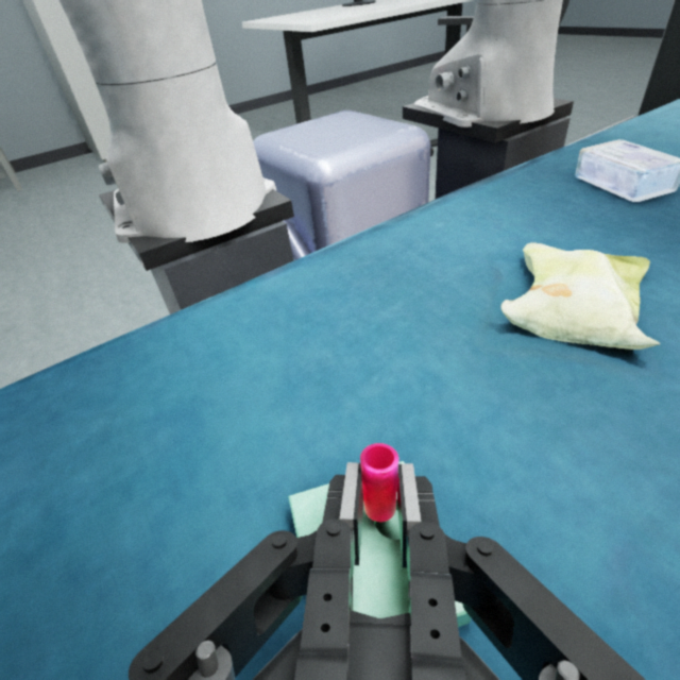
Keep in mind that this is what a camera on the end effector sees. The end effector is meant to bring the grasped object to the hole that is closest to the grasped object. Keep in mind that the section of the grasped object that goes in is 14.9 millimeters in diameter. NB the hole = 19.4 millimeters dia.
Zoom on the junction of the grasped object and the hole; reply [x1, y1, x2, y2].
[310, 460, 460, 610]
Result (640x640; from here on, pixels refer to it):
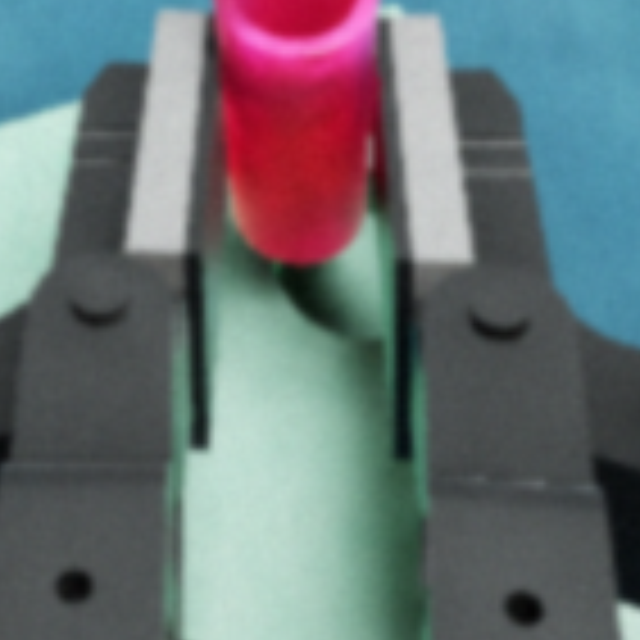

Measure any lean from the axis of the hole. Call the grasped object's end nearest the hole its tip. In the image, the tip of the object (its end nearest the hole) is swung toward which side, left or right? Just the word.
left

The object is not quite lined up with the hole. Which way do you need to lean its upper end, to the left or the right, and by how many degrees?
To the left, 2°
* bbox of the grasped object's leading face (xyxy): [231, 150, 366, 269]
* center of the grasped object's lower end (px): [298, 208]

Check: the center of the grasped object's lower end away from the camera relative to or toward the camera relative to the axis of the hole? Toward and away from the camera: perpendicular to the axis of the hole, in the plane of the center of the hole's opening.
away

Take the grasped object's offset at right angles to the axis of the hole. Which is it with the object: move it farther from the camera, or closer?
Move it closer to the camera, 2.5 mm.
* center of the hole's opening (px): [361, 249]

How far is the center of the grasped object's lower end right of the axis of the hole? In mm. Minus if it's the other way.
-6.5
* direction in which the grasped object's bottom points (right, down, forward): [0.06, 0.82, 0.57]
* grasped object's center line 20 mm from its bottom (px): [296, 90]

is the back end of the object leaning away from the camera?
yes

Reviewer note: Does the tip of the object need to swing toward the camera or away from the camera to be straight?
The tip needs to swing 6° away from the camera.
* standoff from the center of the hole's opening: 4.4 mm
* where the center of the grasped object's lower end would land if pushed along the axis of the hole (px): [300, 228]
